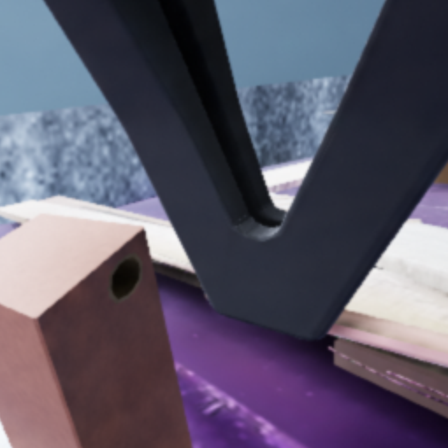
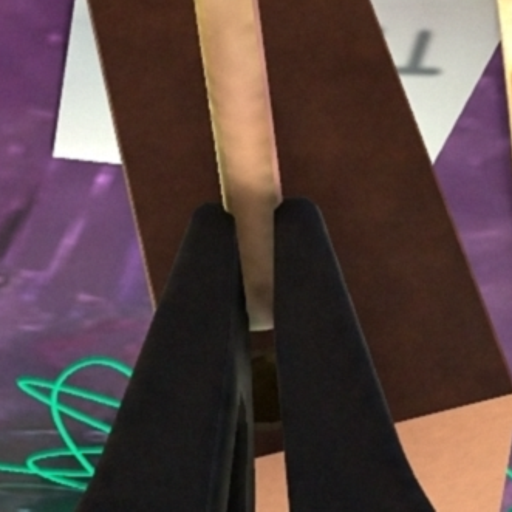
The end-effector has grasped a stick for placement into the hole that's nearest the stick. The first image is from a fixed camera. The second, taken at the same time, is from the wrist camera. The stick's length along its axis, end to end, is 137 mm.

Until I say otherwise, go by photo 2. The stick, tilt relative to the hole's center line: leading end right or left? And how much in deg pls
1.5° right
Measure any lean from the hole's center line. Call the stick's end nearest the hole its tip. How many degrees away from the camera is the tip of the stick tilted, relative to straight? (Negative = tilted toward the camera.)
-3.0°
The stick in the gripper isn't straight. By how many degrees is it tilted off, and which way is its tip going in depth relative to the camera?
3.0°, tip toward the camera
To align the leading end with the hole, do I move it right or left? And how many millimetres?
0 mm
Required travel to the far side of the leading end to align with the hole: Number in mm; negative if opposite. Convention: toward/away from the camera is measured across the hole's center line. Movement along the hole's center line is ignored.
2
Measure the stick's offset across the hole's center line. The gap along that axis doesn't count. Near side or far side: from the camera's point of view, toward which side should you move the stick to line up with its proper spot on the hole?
Far side
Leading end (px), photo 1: (211, 288)
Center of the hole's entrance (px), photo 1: (126, 277)
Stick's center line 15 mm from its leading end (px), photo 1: (318, 316)
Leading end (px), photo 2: (268, 316)
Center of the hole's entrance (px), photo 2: (271, 387)
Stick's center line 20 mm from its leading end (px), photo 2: (250, 181)
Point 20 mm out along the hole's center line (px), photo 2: (262, 283)
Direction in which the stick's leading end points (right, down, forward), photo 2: [0.06, 0.68, 0.73]
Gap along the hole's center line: 18 mm
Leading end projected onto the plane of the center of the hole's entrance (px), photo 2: (276, 407)
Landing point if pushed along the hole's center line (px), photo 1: (124, 268)
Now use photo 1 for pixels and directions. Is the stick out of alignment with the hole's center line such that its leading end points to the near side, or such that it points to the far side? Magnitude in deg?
2.8° to the near side
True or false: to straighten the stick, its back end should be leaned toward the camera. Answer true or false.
true
